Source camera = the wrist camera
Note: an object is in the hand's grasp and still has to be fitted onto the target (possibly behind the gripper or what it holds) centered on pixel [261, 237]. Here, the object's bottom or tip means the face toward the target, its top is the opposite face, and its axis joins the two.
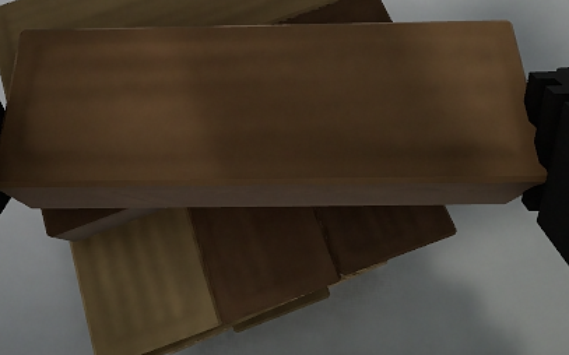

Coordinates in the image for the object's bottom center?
[263, 132]
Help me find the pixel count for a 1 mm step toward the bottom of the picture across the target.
5.9
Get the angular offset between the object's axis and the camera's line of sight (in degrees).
20
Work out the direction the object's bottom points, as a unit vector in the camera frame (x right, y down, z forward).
[0.04, 0.43, 0.90]
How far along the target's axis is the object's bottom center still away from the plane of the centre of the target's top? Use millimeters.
Unclear when looking along the axis: probably 17 to 28 mm. A side view would settle it.
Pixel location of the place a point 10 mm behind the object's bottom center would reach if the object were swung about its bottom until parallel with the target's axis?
[263, 113]
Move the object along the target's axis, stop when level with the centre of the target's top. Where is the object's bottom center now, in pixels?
[263, 162]
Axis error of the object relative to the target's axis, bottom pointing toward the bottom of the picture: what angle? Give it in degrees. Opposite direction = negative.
5
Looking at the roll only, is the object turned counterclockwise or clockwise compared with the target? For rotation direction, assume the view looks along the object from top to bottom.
clockwise
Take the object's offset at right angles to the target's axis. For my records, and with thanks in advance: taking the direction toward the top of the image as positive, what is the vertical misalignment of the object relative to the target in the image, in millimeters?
+13.5 mm
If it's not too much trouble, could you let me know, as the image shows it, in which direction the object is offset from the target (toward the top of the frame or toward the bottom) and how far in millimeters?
Toward the top of the frame, 13.5 mm
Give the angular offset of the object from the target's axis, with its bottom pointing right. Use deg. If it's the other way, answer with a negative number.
0
